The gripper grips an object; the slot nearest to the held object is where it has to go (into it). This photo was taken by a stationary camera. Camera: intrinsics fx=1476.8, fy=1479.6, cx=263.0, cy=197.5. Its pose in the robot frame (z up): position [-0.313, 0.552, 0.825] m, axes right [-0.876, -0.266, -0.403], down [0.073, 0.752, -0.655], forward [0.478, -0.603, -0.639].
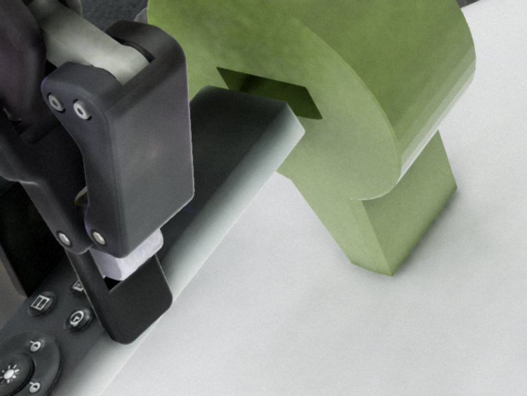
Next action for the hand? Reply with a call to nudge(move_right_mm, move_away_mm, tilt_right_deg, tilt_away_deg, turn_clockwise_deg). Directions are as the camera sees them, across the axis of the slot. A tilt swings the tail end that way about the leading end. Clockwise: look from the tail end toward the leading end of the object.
nudge(0.4, 0.2, -1, -1, 3)
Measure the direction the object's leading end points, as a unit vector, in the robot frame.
[-0.39, -0.92, 0.02]
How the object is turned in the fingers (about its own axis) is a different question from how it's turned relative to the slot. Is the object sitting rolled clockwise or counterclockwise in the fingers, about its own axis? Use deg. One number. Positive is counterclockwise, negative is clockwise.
5
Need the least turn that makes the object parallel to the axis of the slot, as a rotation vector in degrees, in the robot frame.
[1, 0, 0]
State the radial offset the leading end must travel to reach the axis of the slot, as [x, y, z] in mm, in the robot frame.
[-0.1, 0.0, -0.5]
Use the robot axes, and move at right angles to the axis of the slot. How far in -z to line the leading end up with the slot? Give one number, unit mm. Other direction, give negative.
0
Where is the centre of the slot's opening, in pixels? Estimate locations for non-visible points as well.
(269, 94)
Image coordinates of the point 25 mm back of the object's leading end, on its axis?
(208, 166)
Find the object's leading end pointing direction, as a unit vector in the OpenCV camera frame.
[0.58, -0.74, 0.36]
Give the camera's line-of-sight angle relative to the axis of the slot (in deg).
65
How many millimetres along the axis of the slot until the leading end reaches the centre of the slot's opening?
7 mm
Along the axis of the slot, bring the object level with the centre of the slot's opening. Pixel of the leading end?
(268, 93)
